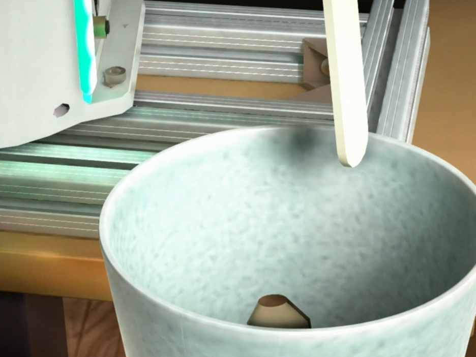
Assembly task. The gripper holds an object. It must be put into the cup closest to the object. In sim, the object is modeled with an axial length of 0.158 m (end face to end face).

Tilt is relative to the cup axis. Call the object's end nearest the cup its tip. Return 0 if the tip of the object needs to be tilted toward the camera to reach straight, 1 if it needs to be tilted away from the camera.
1
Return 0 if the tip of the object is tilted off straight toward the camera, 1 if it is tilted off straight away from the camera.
0
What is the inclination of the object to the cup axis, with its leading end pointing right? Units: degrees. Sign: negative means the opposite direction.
+6
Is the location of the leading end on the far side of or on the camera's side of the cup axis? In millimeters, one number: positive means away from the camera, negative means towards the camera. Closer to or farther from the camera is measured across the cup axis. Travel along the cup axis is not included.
+22.3
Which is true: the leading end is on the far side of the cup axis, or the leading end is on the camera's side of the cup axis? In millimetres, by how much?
22.3 mm to the far side
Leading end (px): (354, 162)
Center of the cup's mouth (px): (294, 216)
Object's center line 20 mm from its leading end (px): (348, 85)
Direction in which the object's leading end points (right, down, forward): [0.14, 0.88, 0.46]
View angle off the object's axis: 64°
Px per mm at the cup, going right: 4.4
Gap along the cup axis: 1.7 mm
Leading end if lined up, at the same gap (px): (294, 210)
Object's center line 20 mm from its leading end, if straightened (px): (357, 87)
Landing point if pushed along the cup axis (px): (354, 169)
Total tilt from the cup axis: 7°
